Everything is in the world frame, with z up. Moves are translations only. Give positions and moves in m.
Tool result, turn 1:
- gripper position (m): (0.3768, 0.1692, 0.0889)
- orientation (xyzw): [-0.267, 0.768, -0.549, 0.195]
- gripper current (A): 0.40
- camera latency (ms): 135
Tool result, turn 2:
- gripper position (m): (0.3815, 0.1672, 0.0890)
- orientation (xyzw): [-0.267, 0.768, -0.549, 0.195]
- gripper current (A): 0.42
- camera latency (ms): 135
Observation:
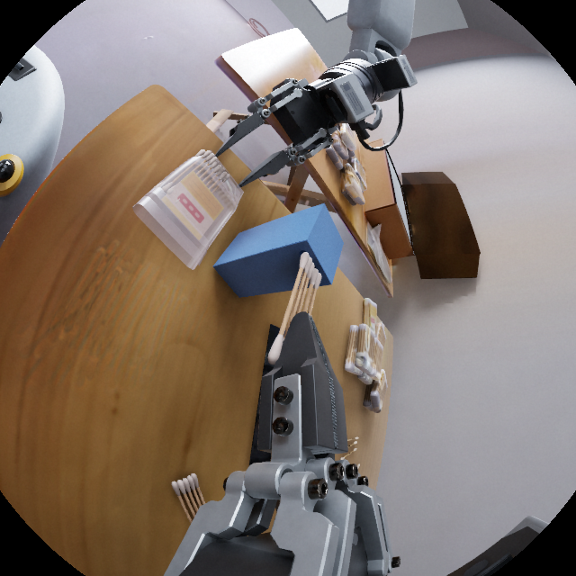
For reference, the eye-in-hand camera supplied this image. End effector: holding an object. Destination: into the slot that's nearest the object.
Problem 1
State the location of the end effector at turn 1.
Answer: (0.3768, 0.1692, 0.0889)
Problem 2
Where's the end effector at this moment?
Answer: (0.3815, 0.1672, 0.0890)
